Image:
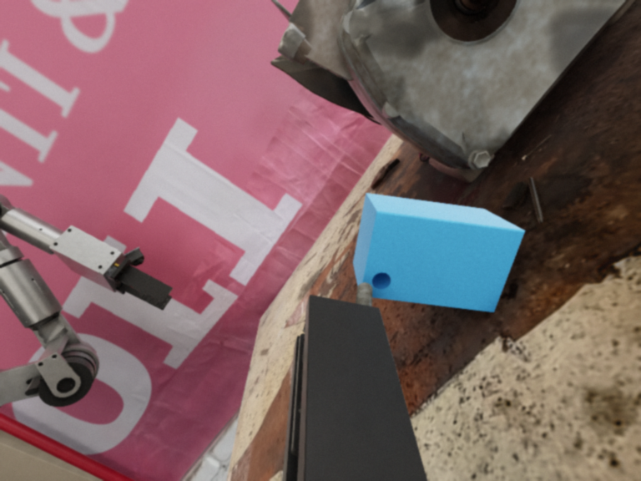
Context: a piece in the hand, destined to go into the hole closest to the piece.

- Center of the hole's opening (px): [381, 281]
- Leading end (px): [364, 289]
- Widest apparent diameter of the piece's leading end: 15 px
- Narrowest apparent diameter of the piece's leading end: 13 px
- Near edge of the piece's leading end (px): [362, 282]
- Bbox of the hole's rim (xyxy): [372, 272, 390, 289]
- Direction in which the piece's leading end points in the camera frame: [0.17, -0.43, 0.88]
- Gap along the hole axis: 4.9 mm
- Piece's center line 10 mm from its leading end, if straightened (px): [367, 299]
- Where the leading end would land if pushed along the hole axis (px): [363, 284]
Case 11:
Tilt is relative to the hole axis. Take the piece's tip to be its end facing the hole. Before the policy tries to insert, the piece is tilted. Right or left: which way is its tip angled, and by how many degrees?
Right, 11 degrees
